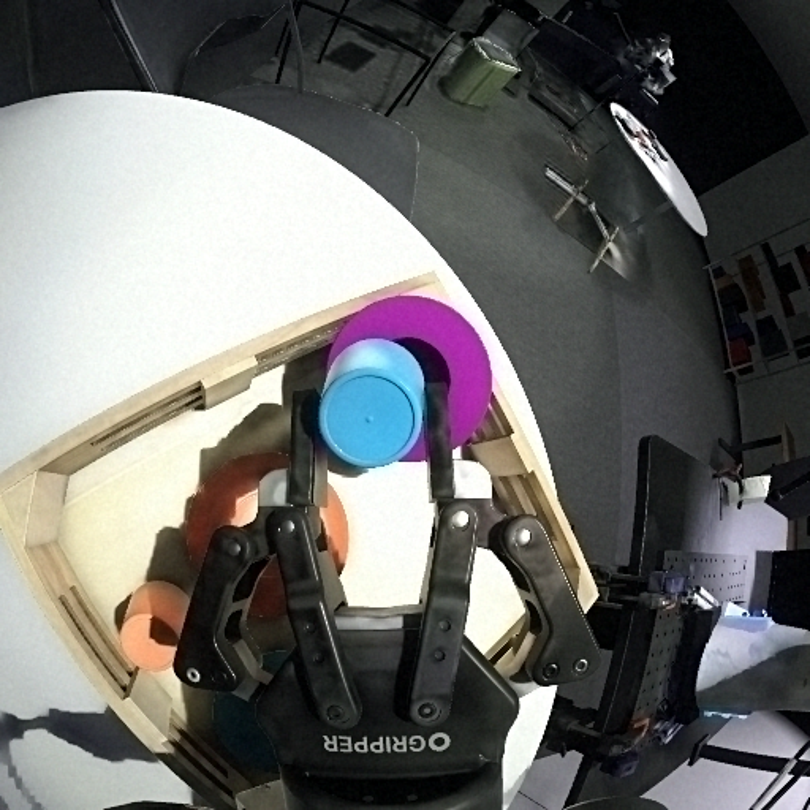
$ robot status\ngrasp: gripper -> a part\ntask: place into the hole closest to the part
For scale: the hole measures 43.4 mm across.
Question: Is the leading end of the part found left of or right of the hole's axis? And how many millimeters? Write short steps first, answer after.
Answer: Leading end at [375, 387], hole at [406, 380]
Gap along the axis ≈ 33.6 mm
Pushed straight in, it lands at [388, 379]
Its miss has a component of 18.2 px left
Scale that way ≈ 1.99 px/mm
Offset = 18.2 / 1.99 = 9.1 mm
=> Left, 9.1 mm

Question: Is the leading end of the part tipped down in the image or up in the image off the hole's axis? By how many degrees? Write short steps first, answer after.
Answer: Leading end at [375, 387]
50 mm back along its center line: [369, 417]
If it were straight, that would be at [342, 408]
The difference has a component of 8.7 px down in the image
At about 3.34 px/mm, that's 8.7 / 3.34 = 2.6 mm
Its rear end leans asin(2.6 / 50) = 3° that way, so its leading end points up in the image
=> Up, 3°

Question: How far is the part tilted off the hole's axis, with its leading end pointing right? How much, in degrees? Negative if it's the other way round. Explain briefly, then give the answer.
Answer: Leading end at [375, 387]
50 mm back along its center line: [369, 417]
If it were straight, that would be at [342, 408]
The difference has a component of 26.1 px right
At about 3.29 px/mm, that's 26.1 / 3.29 = 7.9 mm
Its rear end leans asin(7.9 / 50) = 9° that way, so its leading end points left
=> -9

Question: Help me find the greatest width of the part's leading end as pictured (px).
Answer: 97 px

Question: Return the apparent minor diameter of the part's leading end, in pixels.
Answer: 95 px

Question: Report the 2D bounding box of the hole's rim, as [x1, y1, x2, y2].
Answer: [364, 337, 450, 423]

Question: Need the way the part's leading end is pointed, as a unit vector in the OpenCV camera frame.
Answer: [-0.04, -0.22, 0.98]

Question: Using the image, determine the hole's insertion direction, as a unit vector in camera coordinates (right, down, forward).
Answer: [0.12, -0.16, 0.98]

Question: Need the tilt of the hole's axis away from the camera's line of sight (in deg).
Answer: 9°
